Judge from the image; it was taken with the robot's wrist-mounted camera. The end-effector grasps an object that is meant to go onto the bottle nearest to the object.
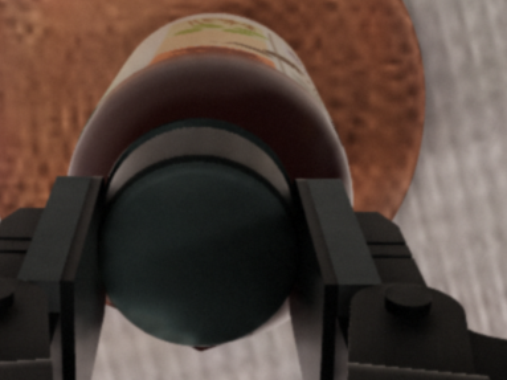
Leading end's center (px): [198, 209]
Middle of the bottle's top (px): [203, 281]
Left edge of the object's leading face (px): [102, 203]
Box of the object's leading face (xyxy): [103, 118, 295, 297]
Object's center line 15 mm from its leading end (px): [198, 249]
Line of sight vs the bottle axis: 19°
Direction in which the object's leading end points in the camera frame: [0.03, -0.26, 0.97]
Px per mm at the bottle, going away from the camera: 5.8
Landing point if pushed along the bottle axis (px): [200, 194]
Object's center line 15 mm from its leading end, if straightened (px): [196, 237]
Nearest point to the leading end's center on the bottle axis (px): [201, 301]
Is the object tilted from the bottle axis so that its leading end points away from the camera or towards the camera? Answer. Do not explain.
Towards
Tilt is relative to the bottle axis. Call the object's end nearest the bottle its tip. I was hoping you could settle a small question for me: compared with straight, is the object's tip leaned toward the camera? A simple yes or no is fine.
Yes
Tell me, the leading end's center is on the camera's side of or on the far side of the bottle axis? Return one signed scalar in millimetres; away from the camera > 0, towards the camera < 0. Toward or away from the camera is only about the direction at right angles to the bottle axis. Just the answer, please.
-14.6
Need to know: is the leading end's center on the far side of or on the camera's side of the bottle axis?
Camera's side
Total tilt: 7°
